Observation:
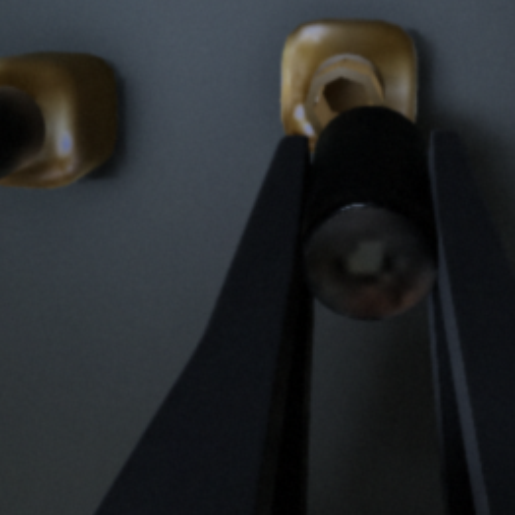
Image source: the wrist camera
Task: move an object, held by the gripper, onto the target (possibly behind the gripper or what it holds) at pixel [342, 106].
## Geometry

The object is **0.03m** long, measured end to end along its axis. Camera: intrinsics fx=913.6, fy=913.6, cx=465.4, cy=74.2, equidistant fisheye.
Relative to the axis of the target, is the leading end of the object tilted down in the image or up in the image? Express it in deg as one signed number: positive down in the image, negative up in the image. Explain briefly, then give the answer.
Leading end at [370, 156]
20 mm back along its center line: [370, 223]
If it were straight, that would be at [370, 184]
The difference has a component of 40.9 px down in the image
At about 8.37 px/mm, that's 40.9 / 8.37 = 4.9 mm
Its tail end leans asin(4.9 / 20) = 14° that way, so its leading end points up in the image
Final answer: -14
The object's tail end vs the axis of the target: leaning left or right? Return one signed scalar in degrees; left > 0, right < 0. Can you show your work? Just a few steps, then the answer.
Leading end at [370, 156]
20 mm back along its center line: [370, 223]
If it were straight, that would be at [370, 184]
The difference has a component of 0.9 px left
At about 8.57 px/mm, that's 0.9 / 8.57 = 0.1 mm
Its tail end leans asin(0.1 / 20) = 0° that way
Final answer: 0
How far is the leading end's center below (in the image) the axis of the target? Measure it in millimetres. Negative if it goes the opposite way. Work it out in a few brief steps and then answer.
Leading end at [370, 156], target at [342, 106]
Gap along the axis ≈ 10.7 mm
Pushed straight on, it lands at [371, 145]
Its miss has a component of 38.8 px down in the image
Scale that way ≈ 6.68 px/mm
Offset = 38.8 / 6.68 = 5.8 mm
Final answer: 5.8
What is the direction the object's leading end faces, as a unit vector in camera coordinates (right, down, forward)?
[-0.09, -0.31, 0.95]
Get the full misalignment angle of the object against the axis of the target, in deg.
14
